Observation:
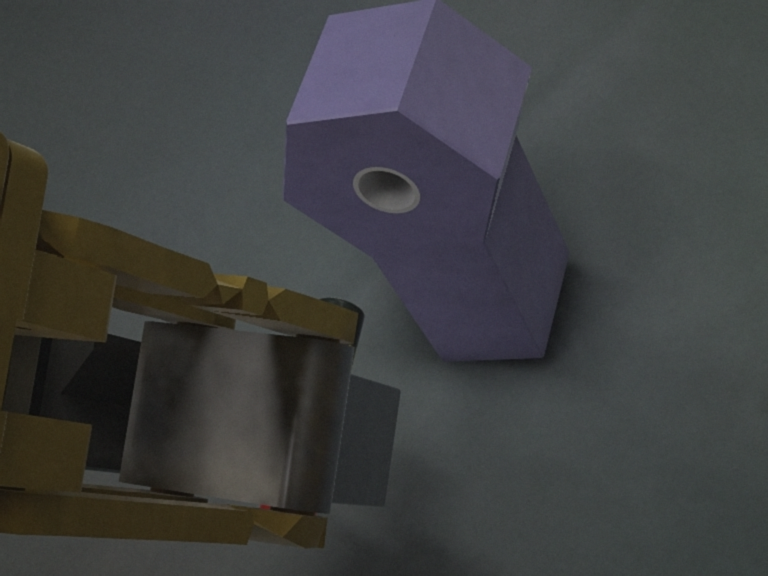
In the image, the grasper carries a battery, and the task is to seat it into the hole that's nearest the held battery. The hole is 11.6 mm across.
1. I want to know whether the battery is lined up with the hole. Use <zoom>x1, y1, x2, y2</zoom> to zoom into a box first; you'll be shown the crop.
<zoom>230, 130, 510, 410</zoom>
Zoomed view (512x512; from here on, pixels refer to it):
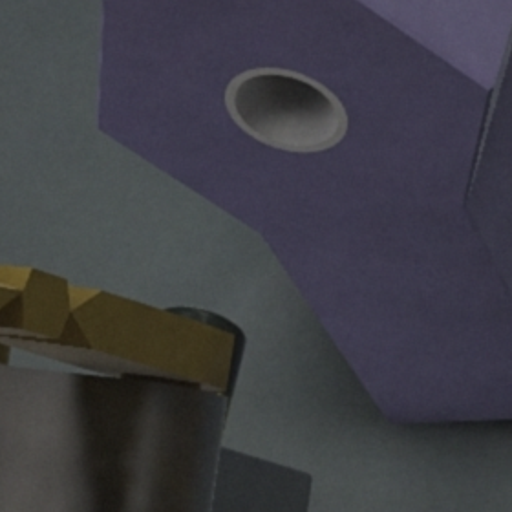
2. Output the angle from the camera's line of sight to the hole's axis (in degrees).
52
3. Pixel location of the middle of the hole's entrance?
(286,110)
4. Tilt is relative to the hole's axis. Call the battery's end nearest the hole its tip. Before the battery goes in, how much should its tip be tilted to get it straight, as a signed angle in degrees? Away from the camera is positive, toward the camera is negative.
+9°
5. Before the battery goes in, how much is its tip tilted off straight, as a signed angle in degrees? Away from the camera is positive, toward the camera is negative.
-9°
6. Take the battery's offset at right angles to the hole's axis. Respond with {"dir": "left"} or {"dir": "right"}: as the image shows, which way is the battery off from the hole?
{"dir": "left"}
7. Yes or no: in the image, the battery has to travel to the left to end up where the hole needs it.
No
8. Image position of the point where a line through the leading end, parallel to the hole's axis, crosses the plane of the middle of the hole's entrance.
(260,148)
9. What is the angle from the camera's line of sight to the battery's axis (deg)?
65
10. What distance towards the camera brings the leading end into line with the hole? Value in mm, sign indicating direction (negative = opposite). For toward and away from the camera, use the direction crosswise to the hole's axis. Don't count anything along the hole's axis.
7.9
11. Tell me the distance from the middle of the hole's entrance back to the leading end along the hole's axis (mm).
23.7
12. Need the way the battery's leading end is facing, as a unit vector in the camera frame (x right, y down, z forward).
[0.21, -0.88, 0.43]
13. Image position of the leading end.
(201,319)
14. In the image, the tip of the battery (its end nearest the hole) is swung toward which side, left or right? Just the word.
left
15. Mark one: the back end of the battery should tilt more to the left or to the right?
left
